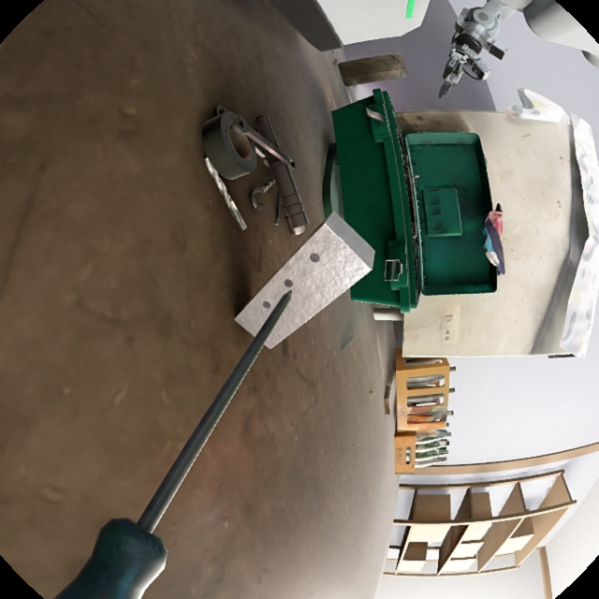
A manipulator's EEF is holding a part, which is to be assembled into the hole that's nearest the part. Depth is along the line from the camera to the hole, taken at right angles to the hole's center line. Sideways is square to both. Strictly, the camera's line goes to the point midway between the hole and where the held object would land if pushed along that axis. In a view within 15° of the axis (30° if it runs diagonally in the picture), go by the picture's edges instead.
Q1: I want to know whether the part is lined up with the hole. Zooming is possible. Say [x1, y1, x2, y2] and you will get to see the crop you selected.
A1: [250, 250, 350, 350]
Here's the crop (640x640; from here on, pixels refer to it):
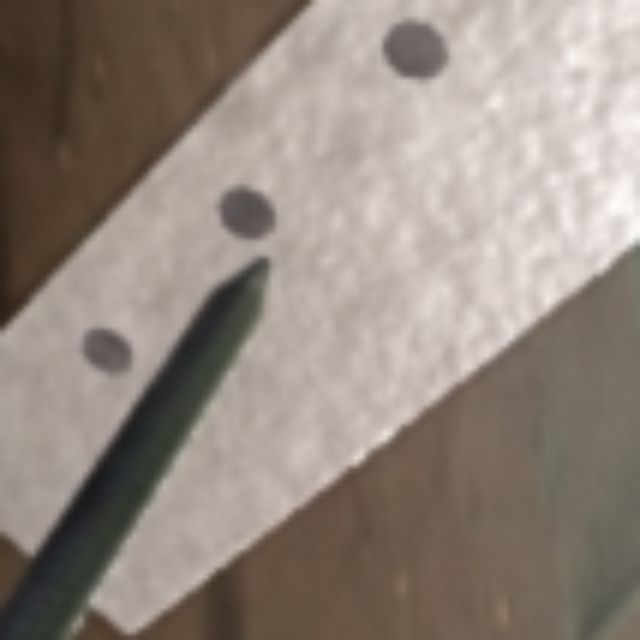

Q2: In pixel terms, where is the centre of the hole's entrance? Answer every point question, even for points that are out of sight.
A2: [246, 213]

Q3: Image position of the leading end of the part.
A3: [263, 264]

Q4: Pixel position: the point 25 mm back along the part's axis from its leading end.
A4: [169, 410]

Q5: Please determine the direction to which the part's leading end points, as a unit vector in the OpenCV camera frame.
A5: [0.31, -0.54, 0.79]

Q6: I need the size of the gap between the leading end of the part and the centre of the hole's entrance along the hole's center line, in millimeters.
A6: 11

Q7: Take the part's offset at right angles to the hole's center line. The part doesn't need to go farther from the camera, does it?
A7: Yes, it does.

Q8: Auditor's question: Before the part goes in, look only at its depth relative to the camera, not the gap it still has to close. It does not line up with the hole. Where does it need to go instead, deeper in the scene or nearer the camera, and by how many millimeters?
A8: Deeper in the scene, 4 mm

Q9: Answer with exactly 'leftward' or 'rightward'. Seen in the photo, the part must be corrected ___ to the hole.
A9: leftward
